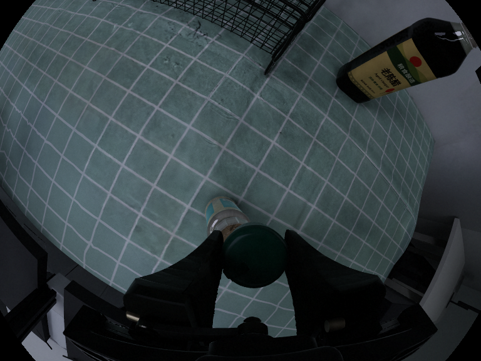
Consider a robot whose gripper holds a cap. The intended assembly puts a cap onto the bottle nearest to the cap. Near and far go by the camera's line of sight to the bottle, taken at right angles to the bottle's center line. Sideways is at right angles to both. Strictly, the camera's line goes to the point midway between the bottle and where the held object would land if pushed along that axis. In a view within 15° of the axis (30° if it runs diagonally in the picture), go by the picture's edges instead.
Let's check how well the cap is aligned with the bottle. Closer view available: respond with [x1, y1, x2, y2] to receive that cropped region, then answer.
[190, 160, 320, 290]
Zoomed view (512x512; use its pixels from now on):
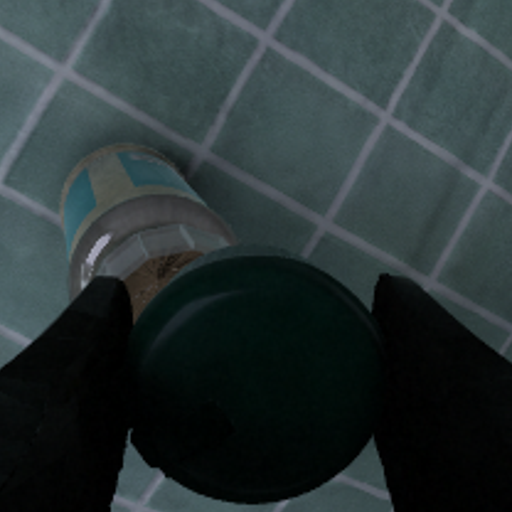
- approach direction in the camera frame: [-0.20, -0.06, 0.98]
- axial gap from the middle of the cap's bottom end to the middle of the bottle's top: 8.1 mm
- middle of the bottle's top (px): [184, 330]
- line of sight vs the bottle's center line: 24.9°
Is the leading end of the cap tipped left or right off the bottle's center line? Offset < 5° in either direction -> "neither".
right
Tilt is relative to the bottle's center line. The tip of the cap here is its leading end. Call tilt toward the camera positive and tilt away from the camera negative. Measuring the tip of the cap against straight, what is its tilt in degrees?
-12.0°
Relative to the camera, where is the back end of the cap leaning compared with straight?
Toward the camera
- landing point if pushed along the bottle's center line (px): [238, 324]
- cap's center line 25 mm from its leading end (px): [250, 401]
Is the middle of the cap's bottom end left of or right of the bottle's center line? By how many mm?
right, 8.5 mm
